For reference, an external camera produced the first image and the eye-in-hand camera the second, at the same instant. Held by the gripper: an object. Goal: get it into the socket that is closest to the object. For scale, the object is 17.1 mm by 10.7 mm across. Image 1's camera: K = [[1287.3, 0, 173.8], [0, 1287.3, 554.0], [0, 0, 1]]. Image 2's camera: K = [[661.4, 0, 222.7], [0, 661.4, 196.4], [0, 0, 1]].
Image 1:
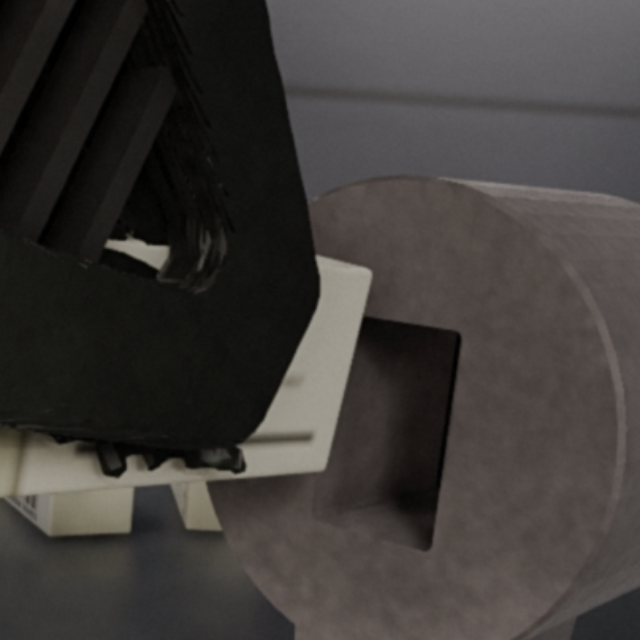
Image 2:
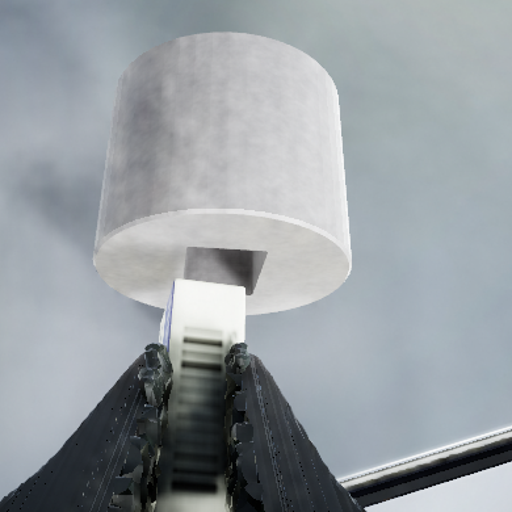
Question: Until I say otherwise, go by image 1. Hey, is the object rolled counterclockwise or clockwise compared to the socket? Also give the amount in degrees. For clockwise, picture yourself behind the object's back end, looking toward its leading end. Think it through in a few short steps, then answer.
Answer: Across its leading end, its midline runs from [278, 454] to [324, 256]
Matched to the socket, that would run from [286, 456] to [315, 254]
So it's rolled about 6° clockwise
Final answer: Clockwise, 6°
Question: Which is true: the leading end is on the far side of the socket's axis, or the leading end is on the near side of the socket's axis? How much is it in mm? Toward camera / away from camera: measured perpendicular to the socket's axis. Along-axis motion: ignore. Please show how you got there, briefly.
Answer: Image 1: leading end at [300, 357], socket at [381, 431]
Image 2: leading end at [200, 304], socket at [222, 272]
Let g be the gap along the axis, d the offset away from image 1's camera, and s the offset downward in image 1
s ≈ -7.2 mm
In image 1 it looks 5.7 mm out along the axis: 0.54 g + 0.84 d + 0.05 s = 5.7
In image 2 it looks 5.1 mm out along the axis: 0.92 g + 0.08 d + 0.39 s = 5.1
Solving: g = 8.4 mm, d = 1.8 mm
Final answer: Far side, 1.8 mm
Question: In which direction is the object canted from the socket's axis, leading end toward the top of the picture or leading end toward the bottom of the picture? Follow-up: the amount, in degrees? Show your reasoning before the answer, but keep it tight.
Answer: Leading end at [300, 357]
10 mm back along its center line: [225, 355]
If it were straight, that would be at [226, 364]
The difference has a component of 9.0 px toward the top of the picture
At about 12.78 px/mm, that's 9.0 / 12.78 = 0.7 mm
Its back end leans asin(0.7 / 10) = 4° that way, so its leading end points toward the bottom of the picture
Final answer: Down, 4°
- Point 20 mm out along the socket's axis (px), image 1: [243, 455]
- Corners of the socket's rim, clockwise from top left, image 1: [334, 311], [462, 331], [430, 553], [310, 519]
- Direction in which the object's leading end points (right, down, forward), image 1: [0.67, -0.10, 0.74]
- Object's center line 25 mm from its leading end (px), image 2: [190, 474]
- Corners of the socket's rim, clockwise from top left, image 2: [186, 246], [268, 251], [252, 295], [181, 291]
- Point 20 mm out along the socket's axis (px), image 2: [219, 391]
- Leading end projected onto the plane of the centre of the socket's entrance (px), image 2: [202, 256]
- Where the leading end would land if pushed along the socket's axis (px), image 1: [355, 352]
